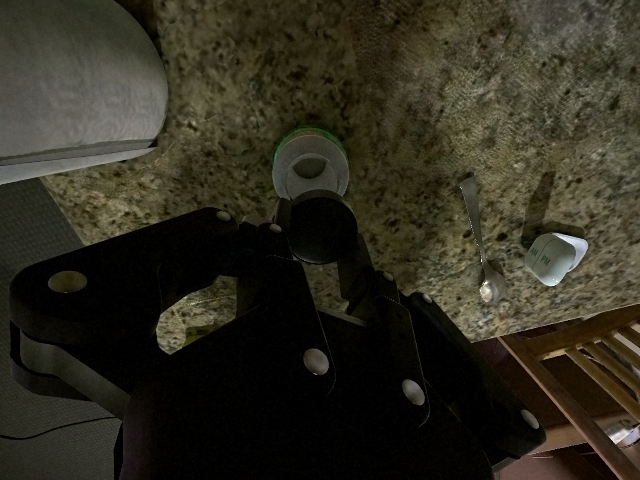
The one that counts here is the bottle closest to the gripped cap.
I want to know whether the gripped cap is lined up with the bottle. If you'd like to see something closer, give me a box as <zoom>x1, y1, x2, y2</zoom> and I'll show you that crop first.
<zoom>220, 150, 390, 320</zoom>
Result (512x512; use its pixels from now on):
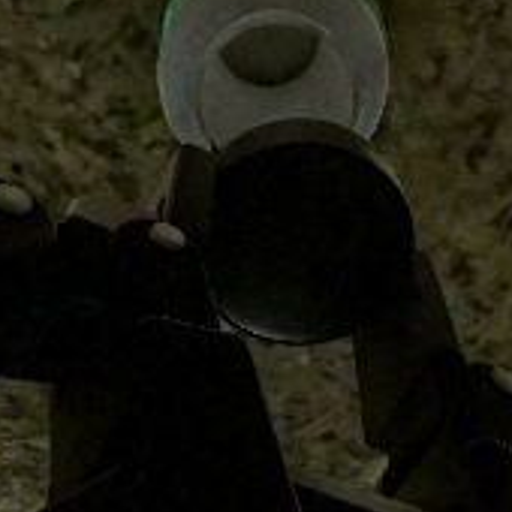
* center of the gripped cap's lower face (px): [298, 218]
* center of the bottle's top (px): [277, 102]
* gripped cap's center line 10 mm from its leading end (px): [300, 243]
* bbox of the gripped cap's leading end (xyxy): [191, 116, 403, 308]
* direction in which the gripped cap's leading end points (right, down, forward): [-0.04, -0.50, 0.87]
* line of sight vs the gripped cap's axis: 26°
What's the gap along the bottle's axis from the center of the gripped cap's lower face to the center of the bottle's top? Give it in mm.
Unclear when looking along the axis: about 0 to 15 mm. A side view would settle it.
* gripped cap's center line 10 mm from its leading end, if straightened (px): [301, 237]
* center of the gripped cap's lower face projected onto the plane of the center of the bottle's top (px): [295, 200]
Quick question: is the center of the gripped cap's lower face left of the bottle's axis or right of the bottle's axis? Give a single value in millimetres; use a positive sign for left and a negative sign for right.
-1
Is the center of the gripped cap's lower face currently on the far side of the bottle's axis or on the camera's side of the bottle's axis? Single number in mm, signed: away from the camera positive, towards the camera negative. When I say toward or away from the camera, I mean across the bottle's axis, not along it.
+20
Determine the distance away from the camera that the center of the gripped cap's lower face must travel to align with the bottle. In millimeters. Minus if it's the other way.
-20
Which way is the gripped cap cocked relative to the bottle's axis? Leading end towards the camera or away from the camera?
towards
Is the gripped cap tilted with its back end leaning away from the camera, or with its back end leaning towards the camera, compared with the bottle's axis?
away
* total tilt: 7°
